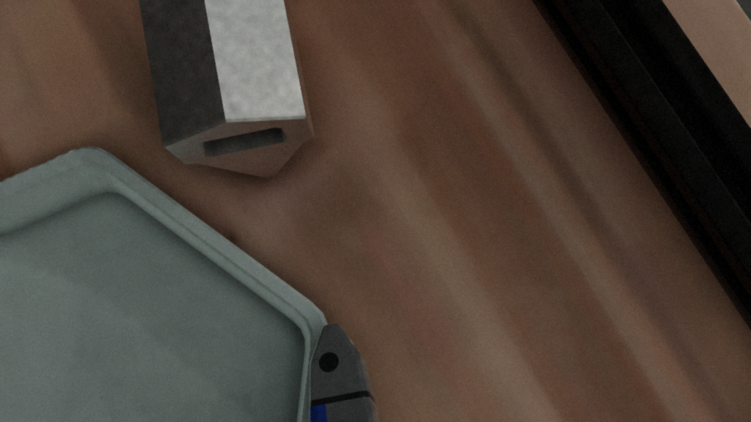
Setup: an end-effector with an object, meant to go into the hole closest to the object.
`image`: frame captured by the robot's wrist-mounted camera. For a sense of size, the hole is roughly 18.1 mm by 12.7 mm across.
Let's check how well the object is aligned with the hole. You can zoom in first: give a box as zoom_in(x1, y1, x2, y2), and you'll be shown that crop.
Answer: zoom_in(140, 2, 560, 422)
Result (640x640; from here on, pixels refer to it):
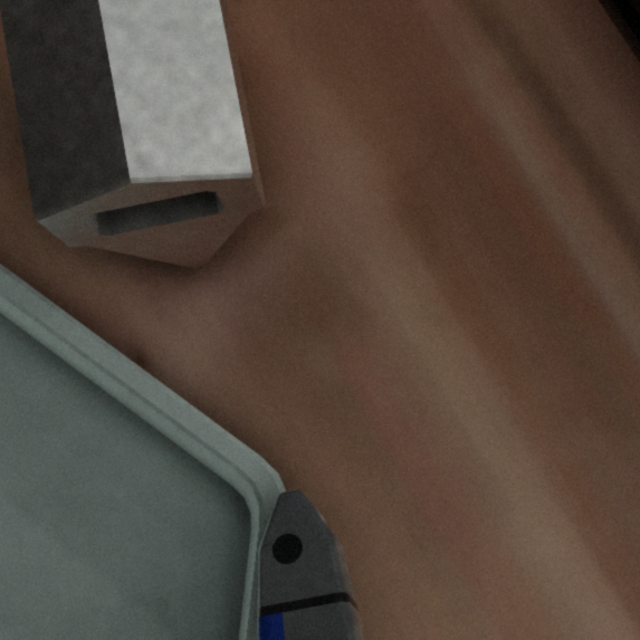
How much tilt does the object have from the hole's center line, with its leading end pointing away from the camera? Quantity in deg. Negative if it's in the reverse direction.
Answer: 18
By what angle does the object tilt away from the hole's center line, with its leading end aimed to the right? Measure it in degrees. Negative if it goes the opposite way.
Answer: 5
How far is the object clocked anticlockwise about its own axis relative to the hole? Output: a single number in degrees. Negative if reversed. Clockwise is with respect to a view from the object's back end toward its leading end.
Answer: 7
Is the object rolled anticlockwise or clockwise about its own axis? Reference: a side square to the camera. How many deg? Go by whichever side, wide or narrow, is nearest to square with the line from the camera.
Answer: anticlockwise, 13°
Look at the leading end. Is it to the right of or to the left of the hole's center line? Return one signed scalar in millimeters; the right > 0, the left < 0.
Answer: 11.5
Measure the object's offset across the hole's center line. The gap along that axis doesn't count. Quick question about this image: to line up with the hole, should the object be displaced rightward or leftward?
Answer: It should be displaced leftward.
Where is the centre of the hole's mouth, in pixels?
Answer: (156, 214)
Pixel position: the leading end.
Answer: (295, 496)
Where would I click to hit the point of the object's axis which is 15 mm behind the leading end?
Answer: (307, 607)
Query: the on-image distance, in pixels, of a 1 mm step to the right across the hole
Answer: 7.4
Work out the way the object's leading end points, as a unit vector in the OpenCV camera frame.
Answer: [-0.13, -0.88, 0.46]
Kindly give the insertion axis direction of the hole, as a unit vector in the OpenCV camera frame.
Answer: [-0.20, -0.97, 0.16]
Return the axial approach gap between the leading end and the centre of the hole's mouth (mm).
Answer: 41.3 mm
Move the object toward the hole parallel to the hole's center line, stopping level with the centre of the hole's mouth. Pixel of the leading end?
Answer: (238, 199)
